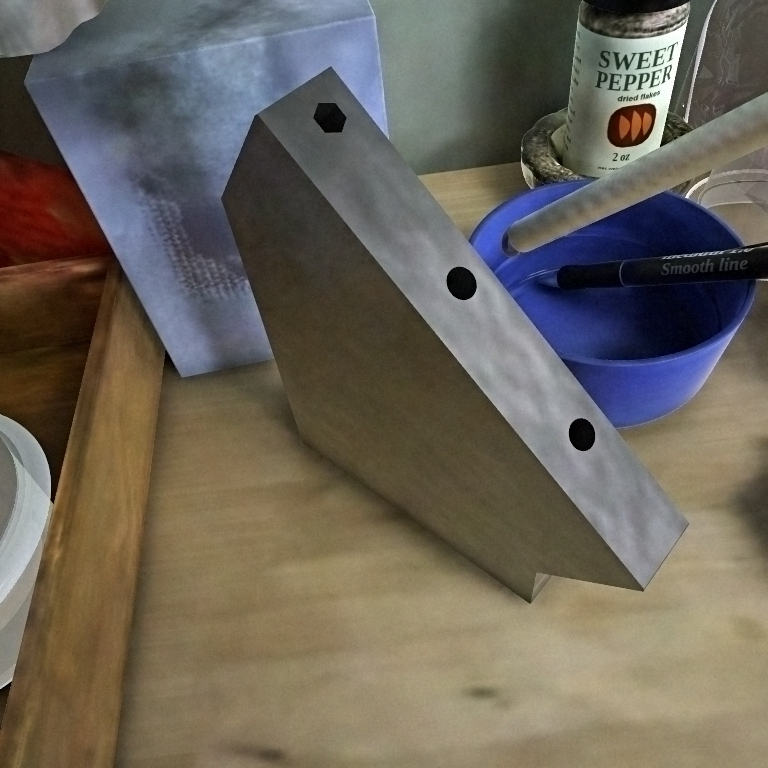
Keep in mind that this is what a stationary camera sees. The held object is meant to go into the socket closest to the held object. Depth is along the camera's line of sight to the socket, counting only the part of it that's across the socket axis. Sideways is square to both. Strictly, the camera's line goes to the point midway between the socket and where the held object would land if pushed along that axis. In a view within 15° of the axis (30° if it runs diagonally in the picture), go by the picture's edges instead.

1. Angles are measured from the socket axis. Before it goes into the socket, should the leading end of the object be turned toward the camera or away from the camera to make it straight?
away

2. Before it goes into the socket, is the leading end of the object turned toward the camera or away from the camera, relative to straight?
toward

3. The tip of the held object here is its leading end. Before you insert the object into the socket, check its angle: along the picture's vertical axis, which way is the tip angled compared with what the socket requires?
Up

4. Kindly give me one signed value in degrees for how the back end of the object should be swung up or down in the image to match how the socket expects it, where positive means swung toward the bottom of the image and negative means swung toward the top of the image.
-4.1°

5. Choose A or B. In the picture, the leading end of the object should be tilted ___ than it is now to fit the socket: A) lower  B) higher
A

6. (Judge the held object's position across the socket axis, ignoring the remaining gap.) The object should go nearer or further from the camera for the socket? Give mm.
Further, 8 mm.
